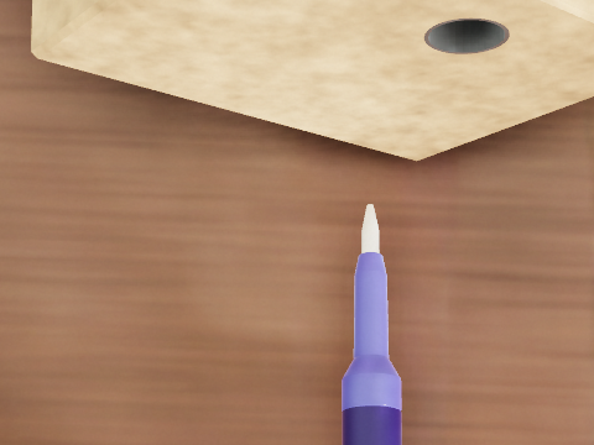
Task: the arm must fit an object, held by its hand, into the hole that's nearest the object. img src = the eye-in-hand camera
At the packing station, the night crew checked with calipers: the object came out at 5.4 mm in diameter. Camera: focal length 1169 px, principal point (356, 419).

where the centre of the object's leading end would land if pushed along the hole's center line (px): (369, 45)
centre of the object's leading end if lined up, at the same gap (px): (468, 199)
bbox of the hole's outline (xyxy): [428, 20, 505, 52]
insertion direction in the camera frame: [0.00, -1.00, 0.10]
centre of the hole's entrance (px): (466, 36)
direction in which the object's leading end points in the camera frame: [0.00, -0.97, 0.22]
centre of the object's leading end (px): (370, 205)
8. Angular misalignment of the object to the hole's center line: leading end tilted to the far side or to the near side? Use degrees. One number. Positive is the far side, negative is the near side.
7
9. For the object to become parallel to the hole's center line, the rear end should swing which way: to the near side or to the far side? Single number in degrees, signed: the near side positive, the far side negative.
-7
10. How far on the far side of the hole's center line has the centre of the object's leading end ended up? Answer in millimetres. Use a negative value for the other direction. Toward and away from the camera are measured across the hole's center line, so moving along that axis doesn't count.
1.3
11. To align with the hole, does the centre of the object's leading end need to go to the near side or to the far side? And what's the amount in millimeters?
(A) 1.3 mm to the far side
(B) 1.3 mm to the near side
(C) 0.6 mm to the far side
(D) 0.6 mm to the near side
B
